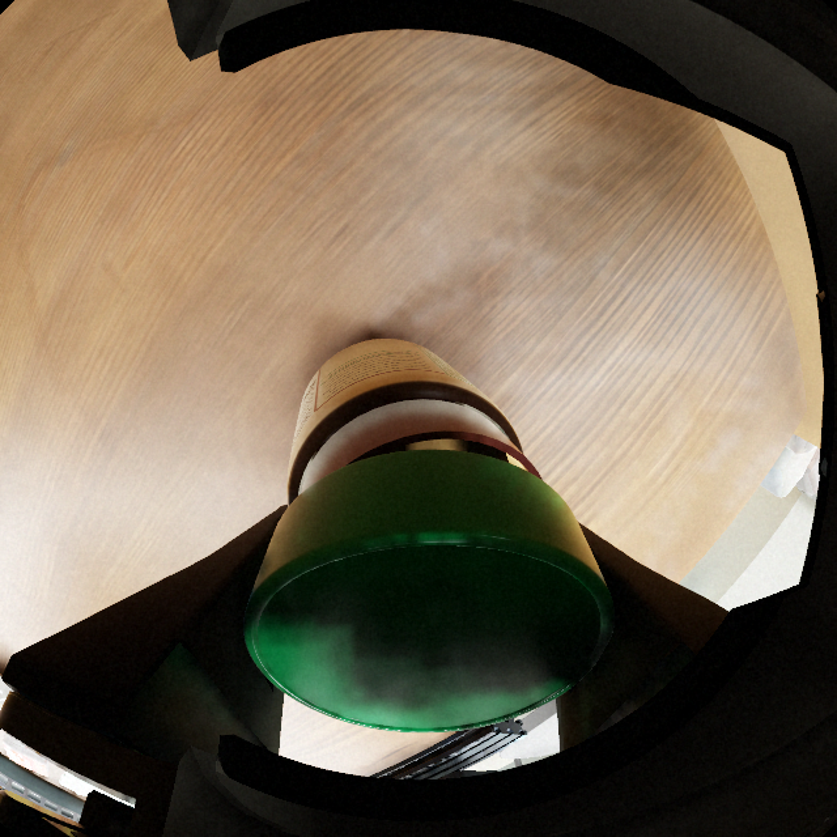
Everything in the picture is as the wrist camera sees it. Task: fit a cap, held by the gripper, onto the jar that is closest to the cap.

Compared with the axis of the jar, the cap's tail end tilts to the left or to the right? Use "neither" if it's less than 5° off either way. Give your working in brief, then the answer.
Leading end at [427, 587]
20 mm back along its center line: [430, 668]
If it were straight, that would be at [454, 663]
The difference has a component of 23.3 px to the left
At about 5.69 px/mm, that's 23.3 / 5.69 = 4.1 mm
Its tail end leans asin(4.1 / 20) = 12° that way, so its leading end points to the right
So: Left

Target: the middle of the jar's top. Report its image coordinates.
[431, 551]

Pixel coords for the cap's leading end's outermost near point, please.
[380, 454]

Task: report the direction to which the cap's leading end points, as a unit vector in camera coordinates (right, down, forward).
[-0.01, -0.41, 0.91]

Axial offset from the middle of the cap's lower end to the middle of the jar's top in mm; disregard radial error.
8.5 mm

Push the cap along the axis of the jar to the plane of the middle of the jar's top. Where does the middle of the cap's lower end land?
[419, 561]
